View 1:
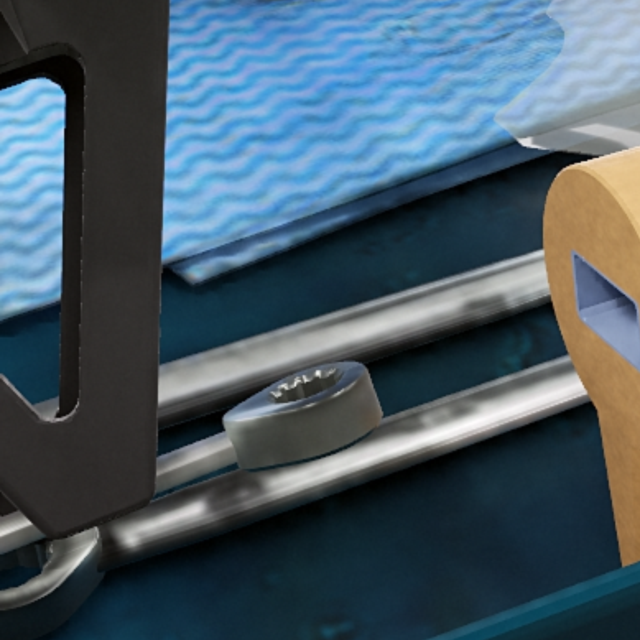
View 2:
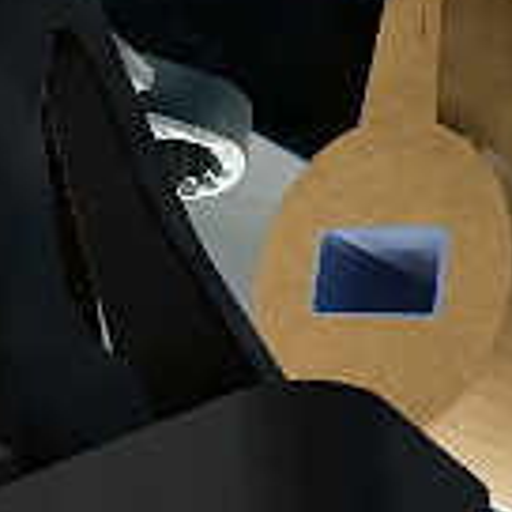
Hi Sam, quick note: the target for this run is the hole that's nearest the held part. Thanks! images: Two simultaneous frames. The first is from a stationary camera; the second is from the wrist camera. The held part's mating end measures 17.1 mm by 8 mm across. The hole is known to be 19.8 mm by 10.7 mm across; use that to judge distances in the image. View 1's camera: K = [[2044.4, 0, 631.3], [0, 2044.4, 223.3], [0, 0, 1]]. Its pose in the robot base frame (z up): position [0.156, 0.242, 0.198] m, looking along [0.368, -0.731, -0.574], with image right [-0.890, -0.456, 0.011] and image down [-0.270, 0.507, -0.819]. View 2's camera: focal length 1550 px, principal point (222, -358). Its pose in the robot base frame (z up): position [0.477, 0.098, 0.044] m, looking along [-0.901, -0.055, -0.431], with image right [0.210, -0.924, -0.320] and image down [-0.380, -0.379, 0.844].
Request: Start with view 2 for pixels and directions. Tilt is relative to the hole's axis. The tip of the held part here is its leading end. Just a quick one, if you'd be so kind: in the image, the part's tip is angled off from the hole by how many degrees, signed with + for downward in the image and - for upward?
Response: +9.0°
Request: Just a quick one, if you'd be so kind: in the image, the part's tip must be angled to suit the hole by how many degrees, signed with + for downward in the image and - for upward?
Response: -9.0°
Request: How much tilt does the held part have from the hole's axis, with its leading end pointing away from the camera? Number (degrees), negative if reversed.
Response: 2.1
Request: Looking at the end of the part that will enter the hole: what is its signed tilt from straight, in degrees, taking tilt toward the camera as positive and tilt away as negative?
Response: -2.1°
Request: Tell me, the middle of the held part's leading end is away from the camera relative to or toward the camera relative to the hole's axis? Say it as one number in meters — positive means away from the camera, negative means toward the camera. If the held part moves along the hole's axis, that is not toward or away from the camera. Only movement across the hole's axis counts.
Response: -0.0006
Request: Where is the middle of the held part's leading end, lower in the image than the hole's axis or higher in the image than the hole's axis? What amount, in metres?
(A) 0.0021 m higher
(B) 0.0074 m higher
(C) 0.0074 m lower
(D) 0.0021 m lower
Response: A
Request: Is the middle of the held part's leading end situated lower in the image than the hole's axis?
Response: No
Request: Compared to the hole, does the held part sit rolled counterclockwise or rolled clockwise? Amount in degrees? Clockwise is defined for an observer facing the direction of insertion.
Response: Counterclockwise, 14.3°
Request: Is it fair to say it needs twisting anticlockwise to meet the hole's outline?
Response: No
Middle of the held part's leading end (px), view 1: (374, 389)
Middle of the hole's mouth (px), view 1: (606, 310)
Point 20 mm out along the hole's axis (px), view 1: (479, 350)
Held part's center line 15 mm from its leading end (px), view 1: (270, 430)
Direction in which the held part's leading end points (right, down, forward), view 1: [0.90, -0.35, 0.25]
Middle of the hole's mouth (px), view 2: (376, 271)
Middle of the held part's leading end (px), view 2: (216, 167)
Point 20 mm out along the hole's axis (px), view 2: (284, 223)
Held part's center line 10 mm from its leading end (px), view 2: (170, 127)
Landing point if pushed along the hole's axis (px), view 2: (386, 257)
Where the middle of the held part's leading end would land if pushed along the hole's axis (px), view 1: (603, 317)
